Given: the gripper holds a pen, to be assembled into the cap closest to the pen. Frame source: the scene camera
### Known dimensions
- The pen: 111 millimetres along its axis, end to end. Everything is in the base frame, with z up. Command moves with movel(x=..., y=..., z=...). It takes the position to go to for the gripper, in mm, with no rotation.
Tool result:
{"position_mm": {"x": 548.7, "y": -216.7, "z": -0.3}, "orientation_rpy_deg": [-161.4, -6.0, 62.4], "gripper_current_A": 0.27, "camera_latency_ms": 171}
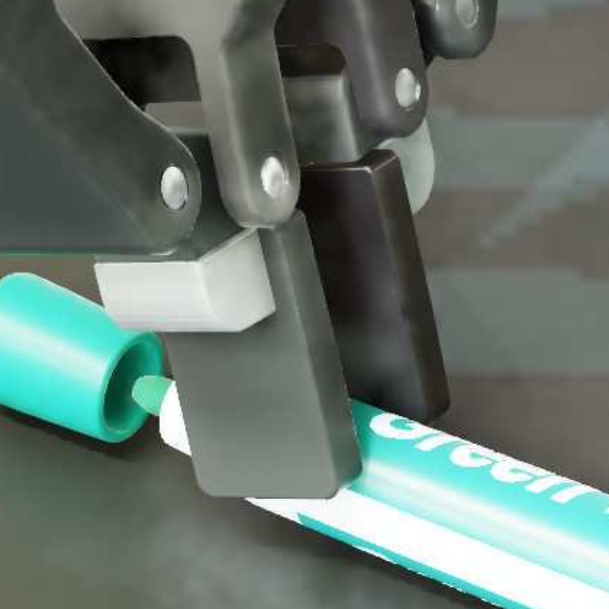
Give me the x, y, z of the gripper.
{"x": 548.7, "y": -216.7, "z": -0.3}

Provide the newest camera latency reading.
171 ms
